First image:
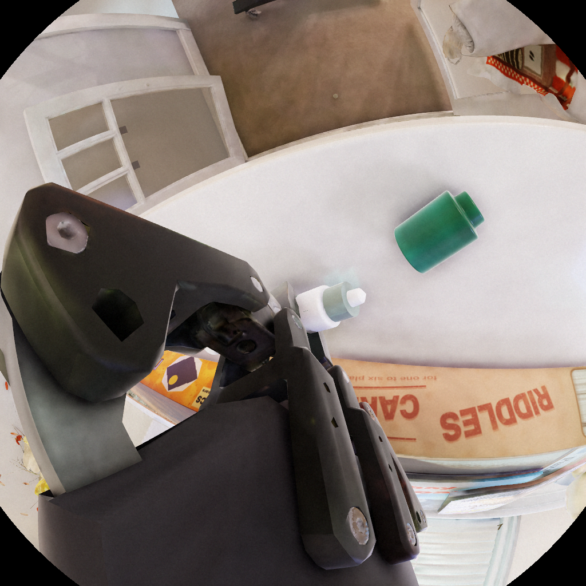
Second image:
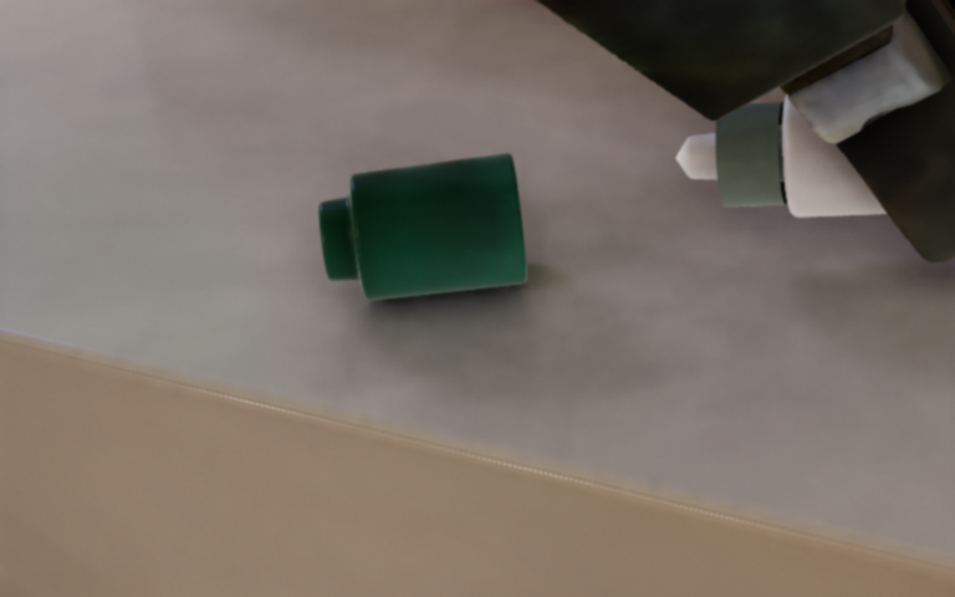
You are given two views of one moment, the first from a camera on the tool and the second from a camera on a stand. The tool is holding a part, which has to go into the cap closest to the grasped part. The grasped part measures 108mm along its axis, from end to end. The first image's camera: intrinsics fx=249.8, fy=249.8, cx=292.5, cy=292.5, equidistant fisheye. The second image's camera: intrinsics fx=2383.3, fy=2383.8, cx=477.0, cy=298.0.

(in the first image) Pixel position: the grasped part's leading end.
(366, 293)
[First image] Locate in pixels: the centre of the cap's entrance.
(410, 250)
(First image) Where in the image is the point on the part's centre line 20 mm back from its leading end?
(323, 307)
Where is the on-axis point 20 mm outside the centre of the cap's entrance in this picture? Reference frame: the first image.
(369, 277)
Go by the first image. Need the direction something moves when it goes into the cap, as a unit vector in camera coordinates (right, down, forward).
[0.55, -0.44, -0.71]
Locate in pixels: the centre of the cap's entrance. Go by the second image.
(519, 217)
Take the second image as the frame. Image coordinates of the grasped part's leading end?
(675, 158)
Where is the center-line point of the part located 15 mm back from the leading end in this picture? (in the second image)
(782, 153)
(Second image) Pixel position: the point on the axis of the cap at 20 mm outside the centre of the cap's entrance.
(659, 200)
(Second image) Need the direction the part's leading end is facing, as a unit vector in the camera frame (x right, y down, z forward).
[-0.97, 0.03, 0.24]
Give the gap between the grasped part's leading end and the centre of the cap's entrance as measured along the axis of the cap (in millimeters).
23
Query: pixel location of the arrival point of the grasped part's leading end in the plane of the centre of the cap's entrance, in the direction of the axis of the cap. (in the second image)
(514, 177)
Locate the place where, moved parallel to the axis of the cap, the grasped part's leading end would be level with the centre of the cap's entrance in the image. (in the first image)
(414, 263)
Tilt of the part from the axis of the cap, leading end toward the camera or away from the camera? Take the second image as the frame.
Away
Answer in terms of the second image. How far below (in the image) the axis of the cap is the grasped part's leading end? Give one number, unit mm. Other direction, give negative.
-6
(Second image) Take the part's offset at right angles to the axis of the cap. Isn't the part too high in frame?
Yes
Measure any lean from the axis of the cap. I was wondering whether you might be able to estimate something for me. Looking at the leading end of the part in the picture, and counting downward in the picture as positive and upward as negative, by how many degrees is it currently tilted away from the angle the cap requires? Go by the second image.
-4.5°
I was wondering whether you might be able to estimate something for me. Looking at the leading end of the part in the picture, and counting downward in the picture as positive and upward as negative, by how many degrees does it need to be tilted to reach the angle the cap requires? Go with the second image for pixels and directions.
+4.5°
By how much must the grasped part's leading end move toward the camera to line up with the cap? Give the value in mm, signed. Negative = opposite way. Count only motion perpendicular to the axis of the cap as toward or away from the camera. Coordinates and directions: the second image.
0
